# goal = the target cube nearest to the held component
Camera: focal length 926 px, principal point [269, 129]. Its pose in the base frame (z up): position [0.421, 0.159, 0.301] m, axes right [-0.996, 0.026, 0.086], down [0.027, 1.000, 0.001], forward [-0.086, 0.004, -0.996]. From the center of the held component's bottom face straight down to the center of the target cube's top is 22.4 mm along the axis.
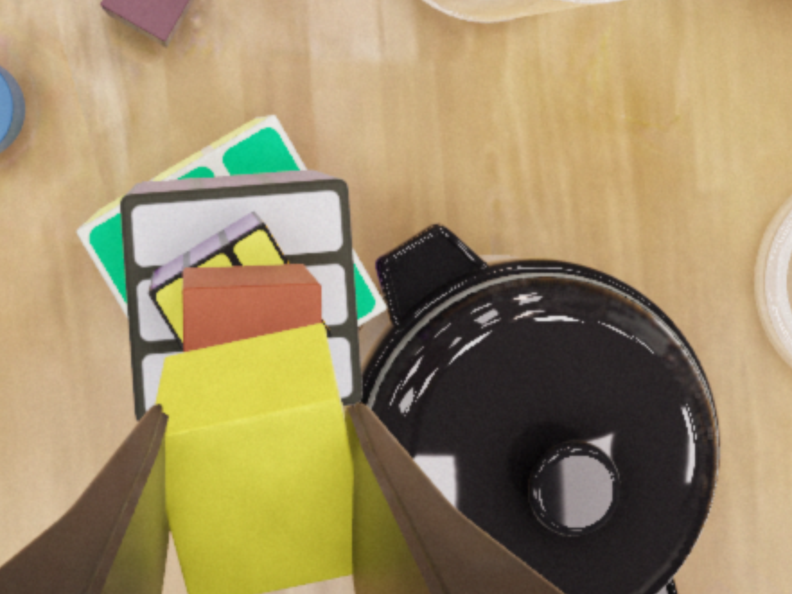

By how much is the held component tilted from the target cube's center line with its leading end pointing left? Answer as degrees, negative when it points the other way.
-4
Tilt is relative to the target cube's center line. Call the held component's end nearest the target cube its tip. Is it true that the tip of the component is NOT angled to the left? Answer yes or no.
yes
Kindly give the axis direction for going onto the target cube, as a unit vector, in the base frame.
[0.00, 0.00, -1.00]
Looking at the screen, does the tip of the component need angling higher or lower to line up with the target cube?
Lower
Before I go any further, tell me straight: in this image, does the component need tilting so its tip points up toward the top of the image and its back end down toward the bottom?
No
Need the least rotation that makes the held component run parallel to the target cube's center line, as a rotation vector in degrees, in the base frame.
[11, -4, 0]
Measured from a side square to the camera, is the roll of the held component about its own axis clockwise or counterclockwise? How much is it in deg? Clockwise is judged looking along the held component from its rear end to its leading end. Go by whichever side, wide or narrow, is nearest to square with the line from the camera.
counterclockwise, 11 deg
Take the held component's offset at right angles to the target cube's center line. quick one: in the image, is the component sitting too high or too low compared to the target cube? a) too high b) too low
b
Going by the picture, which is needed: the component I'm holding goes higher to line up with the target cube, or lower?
higher
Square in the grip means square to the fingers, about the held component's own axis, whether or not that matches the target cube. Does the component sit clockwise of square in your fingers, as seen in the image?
No
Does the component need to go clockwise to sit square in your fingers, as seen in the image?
Yes
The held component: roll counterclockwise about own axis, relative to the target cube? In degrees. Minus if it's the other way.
11
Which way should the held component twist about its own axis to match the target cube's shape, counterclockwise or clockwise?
clockwise
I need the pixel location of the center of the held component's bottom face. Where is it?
[261, 412]
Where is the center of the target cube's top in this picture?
[254, 355]
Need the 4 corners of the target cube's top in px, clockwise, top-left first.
[181, 288], [322, 282], [325, 422], [184, 430]
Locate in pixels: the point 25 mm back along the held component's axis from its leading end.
[263, 504]
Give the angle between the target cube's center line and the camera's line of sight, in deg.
14 deg
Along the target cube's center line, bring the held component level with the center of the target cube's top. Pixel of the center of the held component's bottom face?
[251, 374]
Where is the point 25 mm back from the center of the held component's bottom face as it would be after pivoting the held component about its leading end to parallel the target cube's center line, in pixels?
[275, 470]
